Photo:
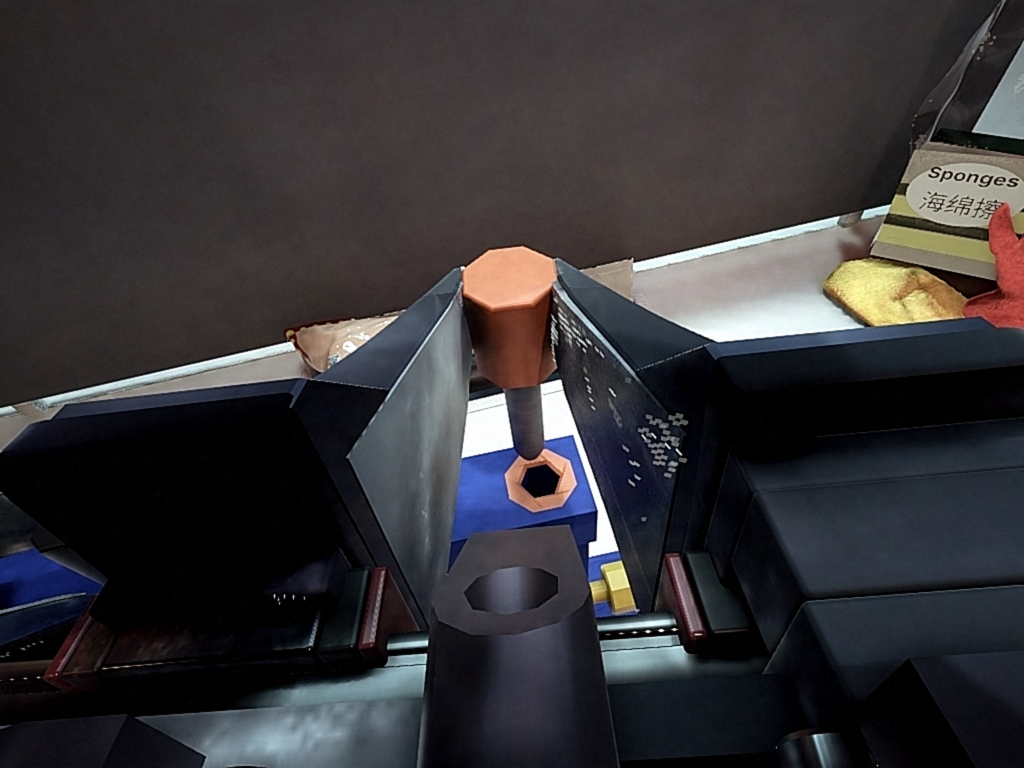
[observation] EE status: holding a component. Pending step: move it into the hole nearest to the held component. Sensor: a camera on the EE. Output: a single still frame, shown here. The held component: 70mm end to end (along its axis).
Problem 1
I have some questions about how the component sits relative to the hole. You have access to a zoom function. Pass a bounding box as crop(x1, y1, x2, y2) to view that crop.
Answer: crop(440, 360, 620, 540)
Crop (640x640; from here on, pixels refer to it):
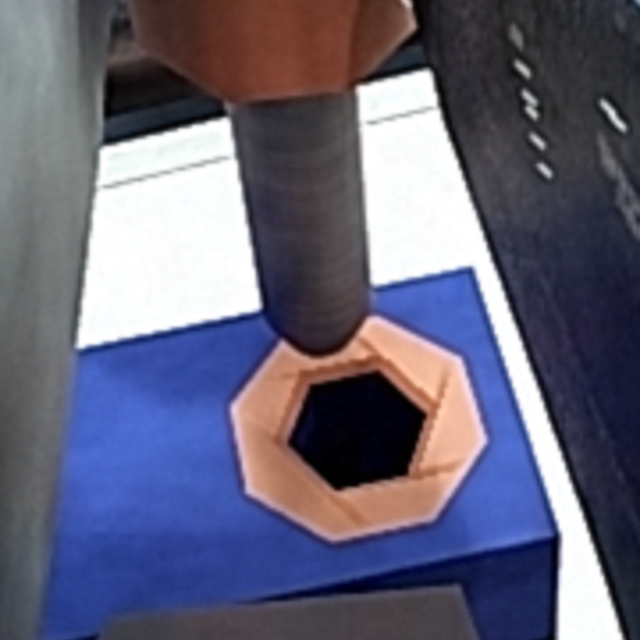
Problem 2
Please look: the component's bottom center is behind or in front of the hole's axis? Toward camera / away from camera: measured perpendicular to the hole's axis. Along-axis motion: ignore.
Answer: Behind
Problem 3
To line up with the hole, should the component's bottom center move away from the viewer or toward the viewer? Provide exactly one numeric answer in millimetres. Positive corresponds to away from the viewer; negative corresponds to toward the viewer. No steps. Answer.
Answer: -4.5
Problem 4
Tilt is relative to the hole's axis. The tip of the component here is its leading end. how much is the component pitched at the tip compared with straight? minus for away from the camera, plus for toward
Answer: -3°
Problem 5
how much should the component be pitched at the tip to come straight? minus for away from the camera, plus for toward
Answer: +3°
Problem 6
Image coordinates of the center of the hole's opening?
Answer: x=356, y=423
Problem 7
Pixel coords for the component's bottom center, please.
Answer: x=320, y=327
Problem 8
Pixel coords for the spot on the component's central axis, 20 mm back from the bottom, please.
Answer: x=304, y=197
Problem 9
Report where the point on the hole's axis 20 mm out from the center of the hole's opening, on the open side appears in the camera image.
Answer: x=339, y=297
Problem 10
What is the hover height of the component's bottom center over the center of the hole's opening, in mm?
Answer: 9.5
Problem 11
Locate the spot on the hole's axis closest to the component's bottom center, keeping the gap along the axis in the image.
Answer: x=348, y=366
